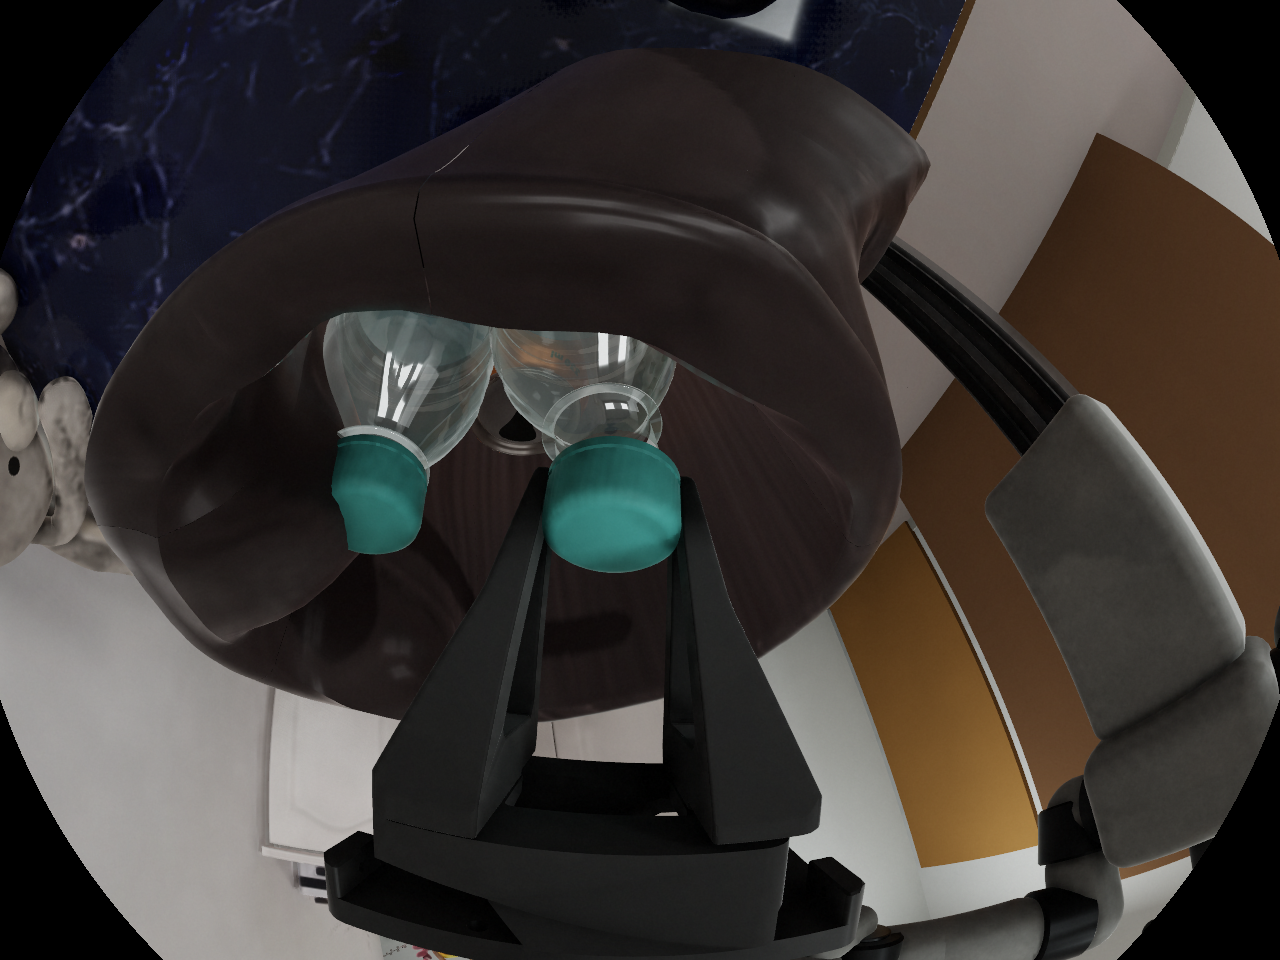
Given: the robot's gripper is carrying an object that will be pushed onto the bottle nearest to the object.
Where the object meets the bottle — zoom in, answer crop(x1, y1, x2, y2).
crop(480, 310, 750, 580)
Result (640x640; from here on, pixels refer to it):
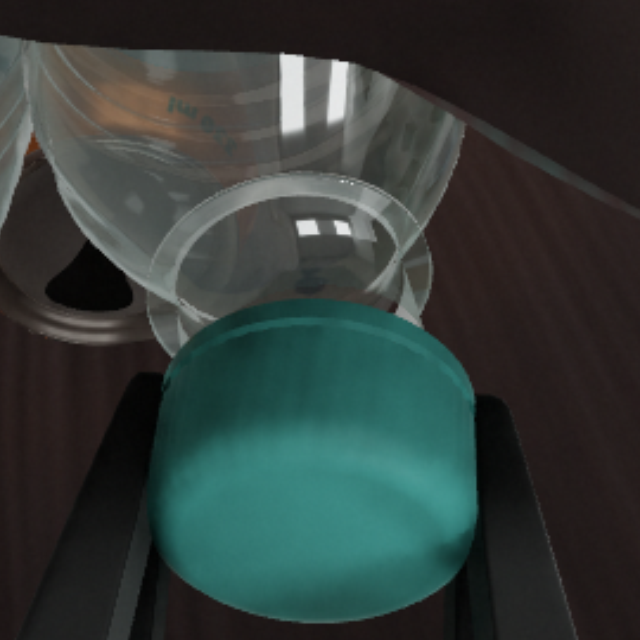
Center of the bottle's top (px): (291, 296)
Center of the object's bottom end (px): (317, 410)
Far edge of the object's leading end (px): (336, 501)
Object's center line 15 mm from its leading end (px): (310, 534)
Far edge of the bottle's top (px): (311, 389)
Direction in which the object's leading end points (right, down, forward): [0.01, -0.76, 0.65]
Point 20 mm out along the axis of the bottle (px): (320, 435)
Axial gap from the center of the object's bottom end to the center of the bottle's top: 17 mm
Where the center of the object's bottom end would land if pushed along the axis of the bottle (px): (293, 293)
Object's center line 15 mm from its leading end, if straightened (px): (344, 533)
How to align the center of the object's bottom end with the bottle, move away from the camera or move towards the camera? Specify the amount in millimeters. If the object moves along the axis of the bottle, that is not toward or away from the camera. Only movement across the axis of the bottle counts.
0 mm
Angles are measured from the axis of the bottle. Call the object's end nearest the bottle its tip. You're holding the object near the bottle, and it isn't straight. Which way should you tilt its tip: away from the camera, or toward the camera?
toward
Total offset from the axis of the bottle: 0 mm
